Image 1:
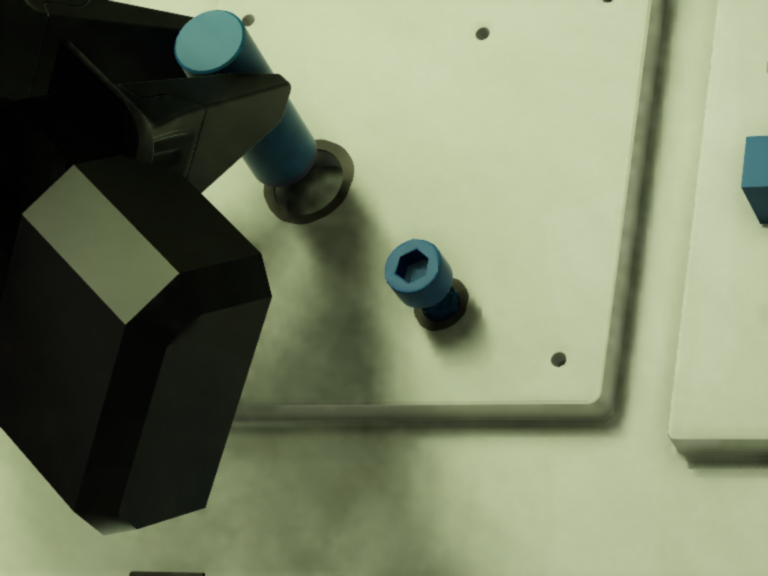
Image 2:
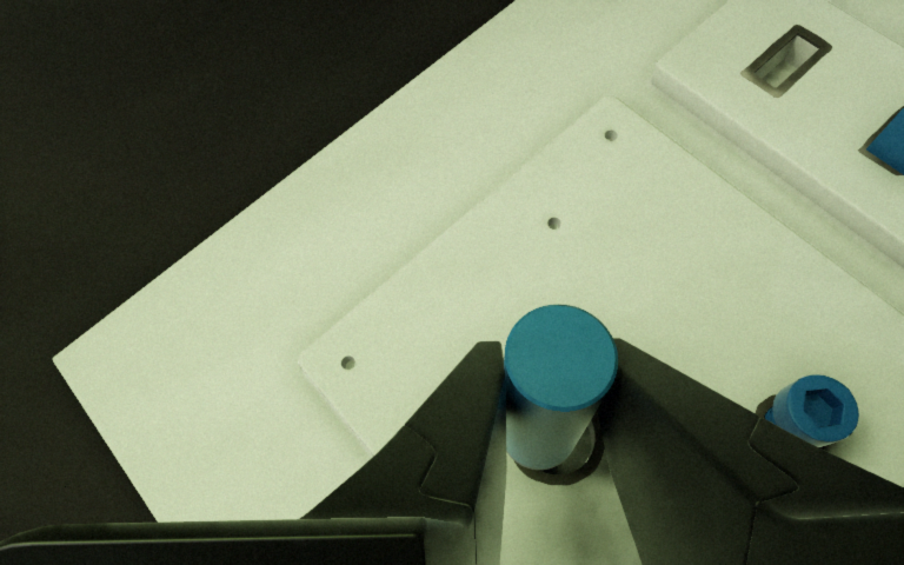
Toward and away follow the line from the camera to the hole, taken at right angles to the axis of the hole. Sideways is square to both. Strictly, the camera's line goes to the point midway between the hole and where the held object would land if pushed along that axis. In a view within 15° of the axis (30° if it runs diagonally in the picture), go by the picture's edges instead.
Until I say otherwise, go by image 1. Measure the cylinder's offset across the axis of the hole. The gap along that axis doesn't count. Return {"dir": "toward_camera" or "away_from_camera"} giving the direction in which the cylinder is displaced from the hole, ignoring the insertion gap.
{"dir": "away_from_camera"}
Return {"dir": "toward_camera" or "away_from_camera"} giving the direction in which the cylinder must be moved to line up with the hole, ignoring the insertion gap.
{"dir": "toward_camera"}
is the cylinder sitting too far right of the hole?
no
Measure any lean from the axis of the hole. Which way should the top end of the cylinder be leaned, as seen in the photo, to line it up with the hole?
Left
